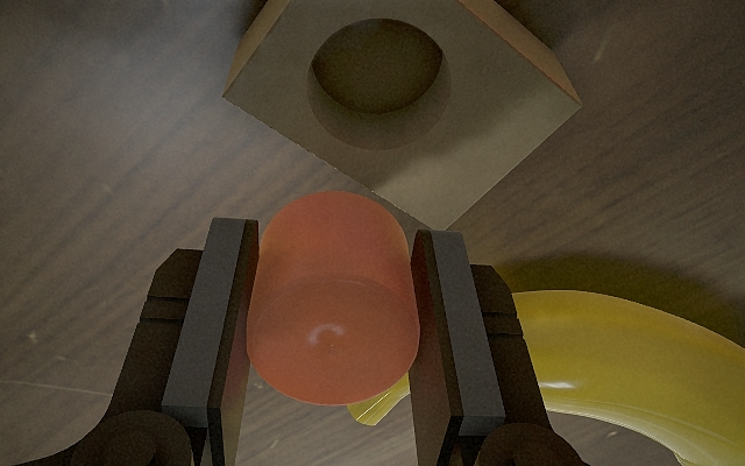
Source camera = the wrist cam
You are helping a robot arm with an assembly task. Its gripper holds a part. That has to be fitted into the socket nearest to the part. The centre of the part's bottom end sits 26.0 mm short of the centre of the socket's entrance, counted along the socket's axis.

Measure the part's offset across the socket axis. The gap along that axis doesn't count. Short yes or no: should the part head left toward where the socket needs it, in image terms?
No

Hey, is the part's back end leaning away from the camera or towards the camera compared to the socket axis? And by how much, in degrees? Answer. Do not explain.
10 degrees towards

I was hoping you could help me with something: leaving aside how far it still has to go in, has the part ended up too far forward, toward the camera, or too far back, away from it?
back

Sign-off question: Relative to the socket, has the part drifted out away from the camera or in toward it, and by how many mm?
Out away from the camera, 20.3 mm
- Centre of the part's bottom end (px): [334, 256]
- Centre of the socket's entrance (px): [379, 88]
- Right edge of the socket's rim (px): [451, 88]
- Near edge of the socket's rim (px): [379, 18]
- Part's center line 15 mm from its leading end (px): [333, 306]
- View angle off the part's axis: 32 degrees
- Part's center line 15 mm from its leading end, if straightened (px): [332, 317]
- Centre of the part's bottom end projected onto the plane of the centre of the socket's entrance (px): [336, 175]
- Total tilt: 10 degrees
